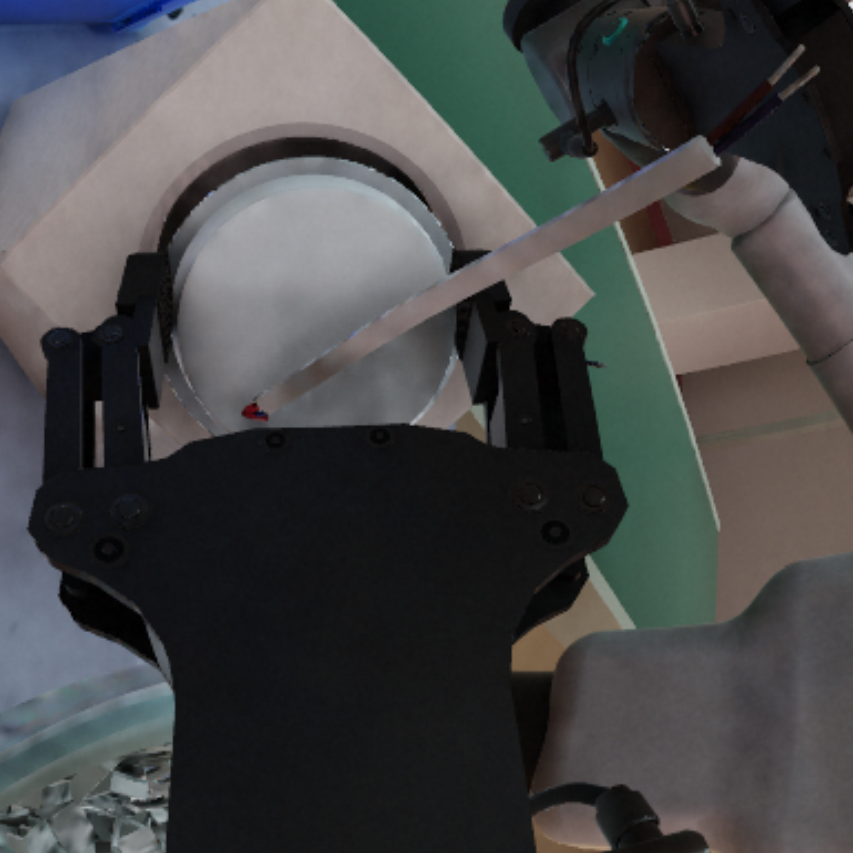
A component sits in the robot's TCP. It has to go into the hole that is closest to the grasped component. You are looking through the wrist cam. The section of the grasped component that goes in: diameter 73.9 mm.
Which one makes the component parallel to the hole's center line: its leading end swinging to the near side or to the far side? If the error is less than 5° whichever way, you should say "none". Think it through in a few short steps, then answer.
Leading end at (311,314)
50 mm back along its center line: (334,355)
If it were straight, that would be at (322,405)
The difference has a component of 46.7 px to the near side
At about 5.22 px/mm, that's 46.7 / 5.22 = 8.9 mm
Its rear end leans asin(8.9 / 50) = 10° that way, so its leading end points to the far side
So: near side
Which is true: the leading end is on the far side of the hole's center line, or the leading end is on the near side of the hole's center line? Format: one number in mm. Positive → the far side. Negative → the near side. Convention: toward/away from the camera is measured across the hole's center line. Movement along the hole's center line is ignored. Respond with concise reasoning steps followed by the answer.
Leading end at (311,314), hole at (302,291)
Gap along the axis ≈ 8.7 mm
Pushed straight in, it lands at (309,303)
Its miss has a component of 12.4 px to the far side
Scale that way ≈ 3.88 px/mm
Offset = 12.4 / 3.88 = 3.2 mm
So: 3.2
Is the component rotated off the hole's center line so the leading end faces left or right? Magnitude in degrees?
3° left
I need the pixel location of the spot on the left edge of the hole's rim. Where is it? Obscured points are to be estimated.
(149,307)
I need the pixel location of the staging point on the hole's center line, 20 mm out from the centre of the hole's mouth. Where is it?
(305,318)
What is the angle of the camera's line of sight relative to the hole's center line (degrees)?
17
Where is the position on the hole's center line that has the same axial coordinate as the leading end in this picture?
(303,302)
